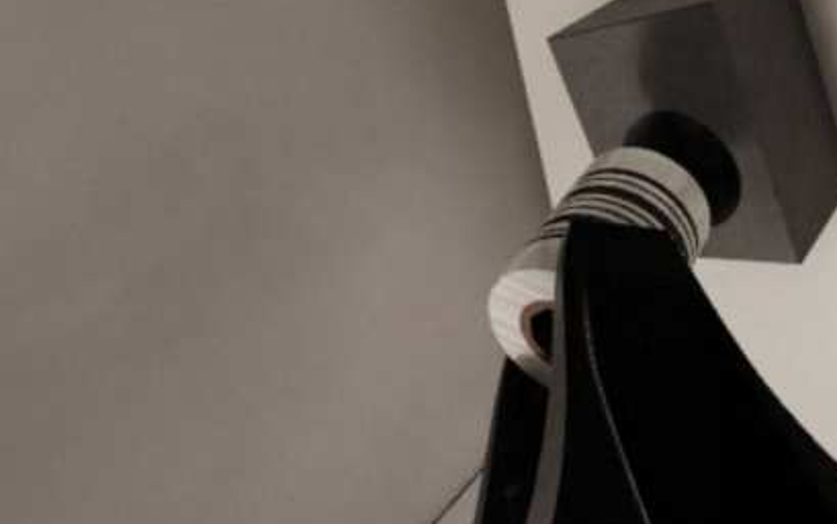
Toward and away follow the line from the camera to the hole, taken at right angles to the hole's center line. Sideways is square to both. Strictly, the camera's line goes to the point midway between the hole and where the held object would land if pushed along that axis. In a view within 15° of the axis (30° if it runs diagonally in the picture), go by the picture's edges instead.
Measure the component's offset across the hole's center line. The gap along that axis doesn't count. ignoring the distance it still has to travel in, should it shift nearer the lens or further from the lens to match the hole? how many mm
further from the lens, 9.8 mm
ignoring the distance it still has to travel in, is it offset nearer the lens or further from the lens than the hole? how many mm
nearer the lens, 9.8 mm
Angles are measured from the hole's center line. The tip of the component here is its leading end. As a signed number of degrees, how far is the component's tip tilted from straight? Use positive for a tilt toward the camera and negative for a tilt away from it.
-8°
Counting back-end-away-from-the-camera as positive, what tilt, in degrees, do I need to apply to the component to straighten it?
8 degrees
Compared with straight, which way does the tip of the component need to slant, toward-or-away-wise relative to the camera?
Toward the camera
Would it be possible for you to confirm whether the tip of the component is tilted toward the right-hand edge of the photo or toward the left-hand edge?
It is tilted toward the left-hand edge.
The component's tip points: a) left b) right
a
